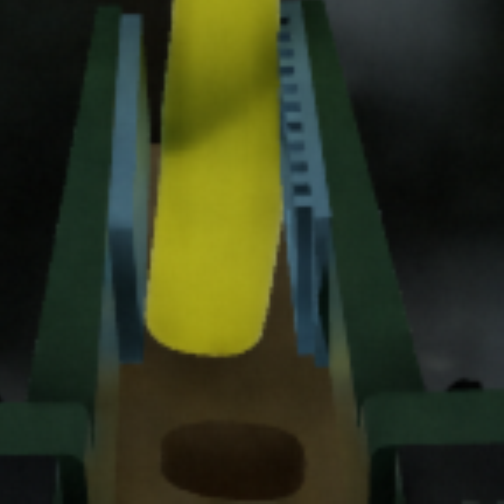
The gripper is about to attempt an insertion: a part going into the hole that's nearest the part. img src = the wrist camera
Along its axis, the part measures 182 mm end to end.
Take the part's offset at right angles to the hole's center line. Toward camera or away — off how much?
13.0 mm away from the camera.

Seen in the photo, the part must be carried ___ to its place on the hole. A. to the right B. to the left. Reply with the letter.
A
